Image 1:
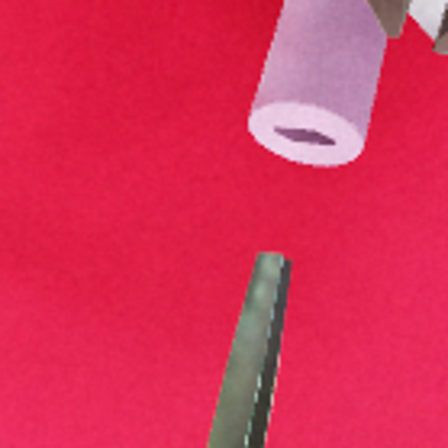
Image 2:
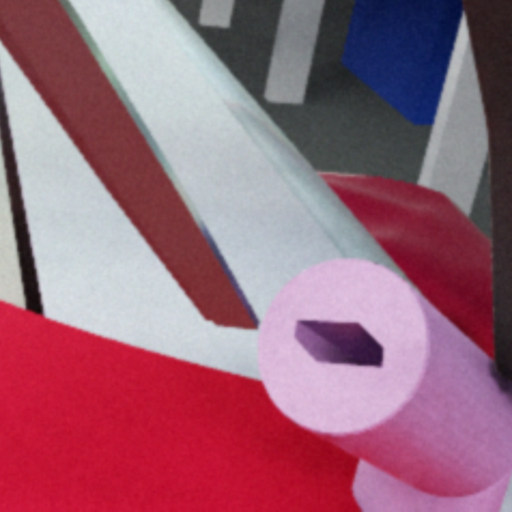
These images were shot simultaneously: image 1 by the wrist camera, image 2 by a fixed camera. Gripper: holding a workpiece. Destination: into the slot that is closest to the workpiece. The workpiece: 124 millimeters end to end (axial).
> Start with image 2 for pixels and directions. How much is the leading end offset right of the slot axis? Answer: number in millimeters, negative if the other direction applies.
-2.6
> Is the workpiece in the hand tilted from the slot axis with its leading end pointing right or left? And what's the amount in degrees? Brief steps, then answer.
Leading end at (233, 322)
30 mm back along its center line: (125, 160)
If it were straight, that would be at (74, 222)
The difference has a component of 48.8 px right
At about 9.54 px/mm, that's 48.8 / 9.54 = 5.1 mm
Its back end leans asin(5.1 / 30) = 10° that way, so its leading end points left
So: Left, 10°
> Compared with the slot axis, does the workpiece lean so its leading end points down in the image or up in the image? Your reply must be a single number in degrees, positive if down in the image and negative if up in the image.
10
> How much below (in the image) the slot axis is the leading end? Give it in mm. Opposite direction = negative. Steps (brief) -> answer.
Leading end at (233, 322), slot at (337, 342)
Gap along the axis ≈ 23.7 mm
Pushed straight in, it lands at (323, 379)
Its miss has a component of 32.9 px down in the image
Scale that way ≈ 7.68 px/mm
Offset = 32.9 / 7.68 = 4.3 mm
So: 4.3
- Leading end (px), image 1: (275, 255)
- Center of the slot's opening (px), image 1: (305, 136)
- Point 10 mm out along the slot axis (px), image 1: (293, 180)
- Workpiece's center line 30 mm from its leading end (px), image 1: (245, 399)
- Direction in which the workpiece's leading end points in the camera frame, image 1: [0.17, -0.82, 0.54]
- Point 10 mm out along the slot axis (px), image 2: (303, 318)
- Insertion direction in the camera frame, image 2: [0.59, 0.44, 0.68]
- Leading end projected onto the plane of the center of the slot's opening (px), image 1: (303, 148)
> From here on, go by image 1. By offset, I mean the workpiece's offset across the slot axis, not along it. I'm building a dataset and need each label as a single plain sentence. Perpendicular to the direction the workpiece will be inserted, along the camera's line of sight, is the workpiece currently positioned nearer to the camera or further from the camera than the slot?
It is positioned further from the camera.
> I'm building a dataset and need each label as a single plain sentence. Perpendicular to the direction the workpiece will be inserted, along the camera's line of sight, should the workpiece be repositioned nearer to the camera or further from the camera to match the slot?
It should be repositioned nearer to the camera.
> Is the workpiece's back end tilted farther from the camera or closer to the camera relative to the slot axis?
Closer
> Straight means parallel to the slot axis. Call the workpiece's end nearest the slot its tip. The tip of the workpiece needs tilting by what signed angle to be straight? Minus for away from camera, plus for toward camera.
+14°
